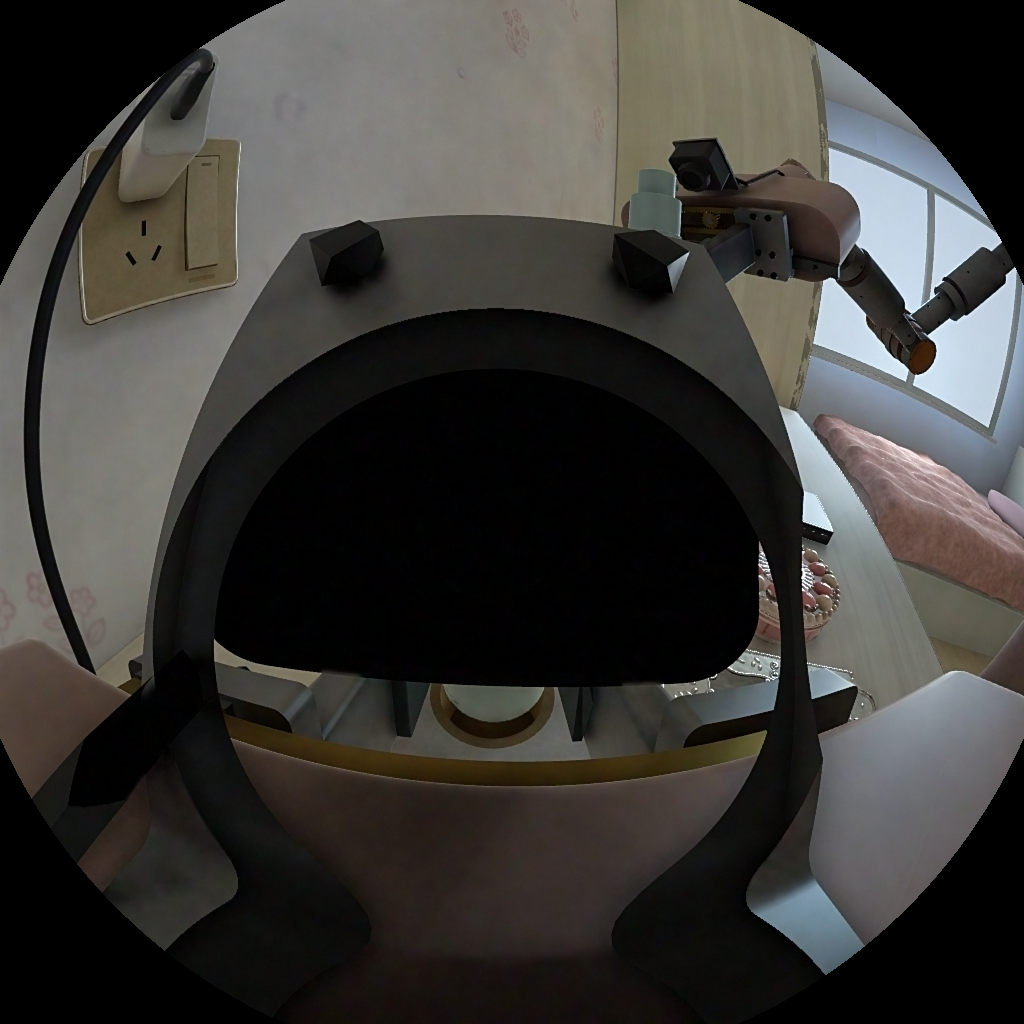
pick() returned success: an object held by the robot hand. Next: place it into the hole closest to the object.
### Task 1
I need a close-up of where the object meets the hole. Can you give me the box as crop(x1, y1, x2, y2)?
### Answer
crop(380, 590, 600, 810)
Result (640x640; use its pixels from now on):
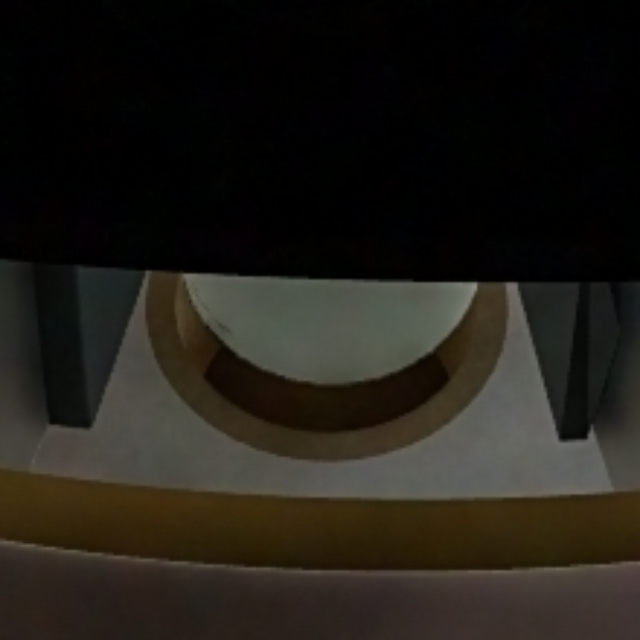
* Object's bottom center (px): [331, 247]
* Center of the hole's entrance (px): [326, 298]
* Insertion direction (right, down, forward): [-0.04, 0.84, 0.54]
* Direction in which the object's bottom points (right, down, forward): [-0.05, 0.73, 0.69]
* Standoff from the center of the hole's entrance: 6 mm
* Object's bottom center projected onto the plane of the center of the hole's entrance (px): [331, 275]
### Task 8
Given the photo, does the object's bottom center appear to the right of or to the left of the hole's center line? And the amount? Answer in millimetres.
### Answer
0 mm
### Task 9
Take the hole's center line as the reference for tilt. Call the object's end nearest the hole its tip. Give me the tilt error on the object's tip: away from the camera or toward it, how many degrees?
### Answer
Away from the camera, 11°
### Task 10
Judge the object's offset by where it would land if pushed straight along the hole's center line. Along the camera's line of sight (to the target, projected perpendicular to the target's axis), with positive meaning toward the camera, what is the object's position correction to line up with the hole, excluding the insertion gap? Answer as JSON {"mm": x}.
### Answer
{"mm": 3}
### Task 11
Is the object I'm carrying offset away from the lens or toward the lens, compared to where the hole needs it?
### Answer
It's offset away from the lens.
